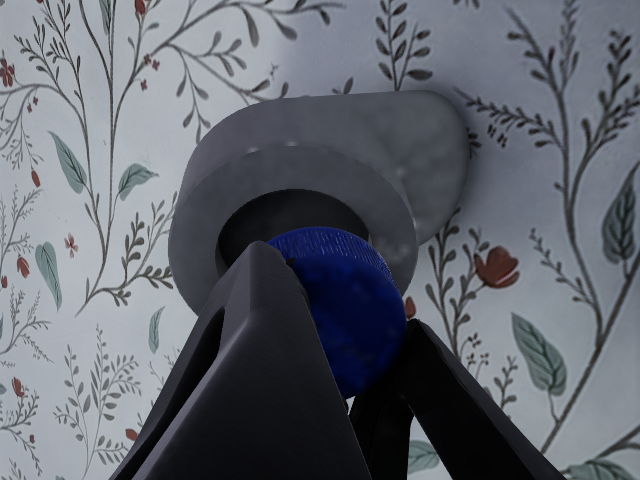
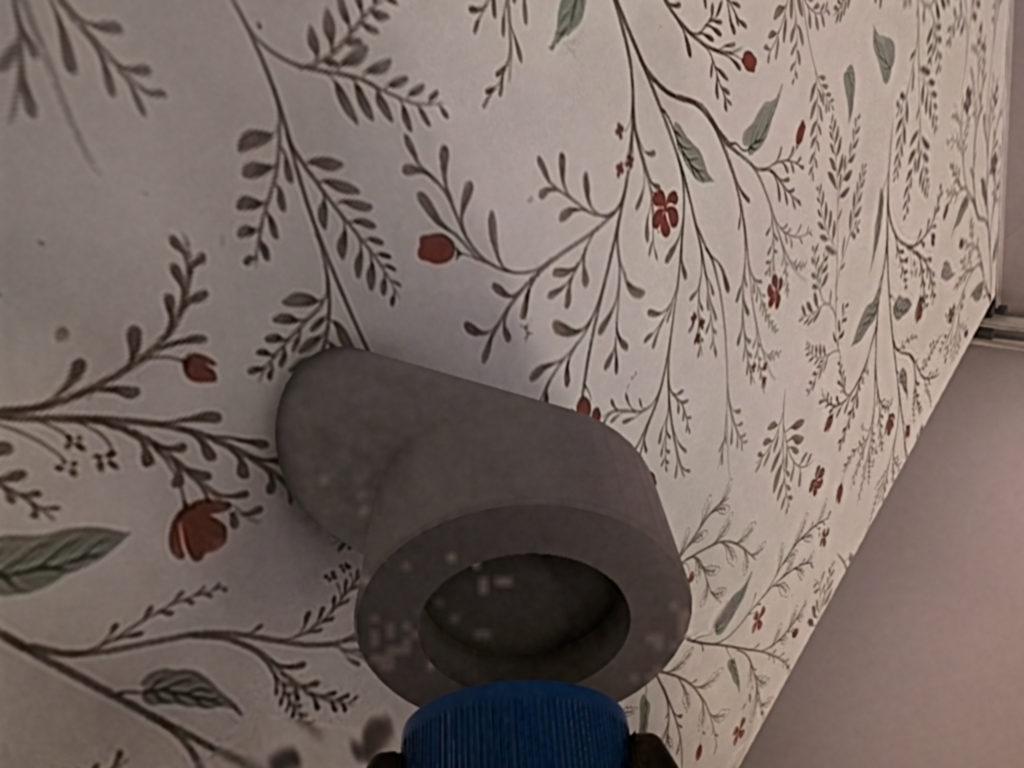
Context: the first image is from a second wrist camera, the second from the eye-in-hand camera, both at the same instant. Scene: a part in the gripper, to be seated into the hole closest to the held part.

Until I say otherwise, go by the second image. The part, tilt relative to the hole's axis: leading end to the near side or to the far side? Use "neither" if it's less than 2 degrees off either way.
Near side
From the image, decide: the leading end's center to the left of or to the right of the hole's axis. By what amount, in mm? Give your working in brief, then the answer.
Leading end at (515, 732), hole at (524, 630)
Gap along the axis ≈ 14.8 mm
Pushed straight in, it lands at (509, 639)
Its miss has a component of 15.8 px left
Scale that way ≈ 6.6 px/mm
Offset = 15.8 / 6.6 = 2.4 mm
Final answer: Left, 2.4 mm
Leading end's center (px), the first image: (313, 301)
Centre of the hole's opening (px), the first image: (294, 259)
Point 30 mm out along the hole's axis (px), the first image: (299, 359)
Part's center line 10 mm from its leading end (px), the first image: (321, 329)
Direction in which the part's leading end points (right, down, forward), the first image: [-0.15, -0.40, 0.90]
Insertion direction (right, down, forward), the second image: [-0.05, -0.53, 0.85]
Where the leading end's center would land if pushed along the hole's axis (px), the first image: (309, 257)
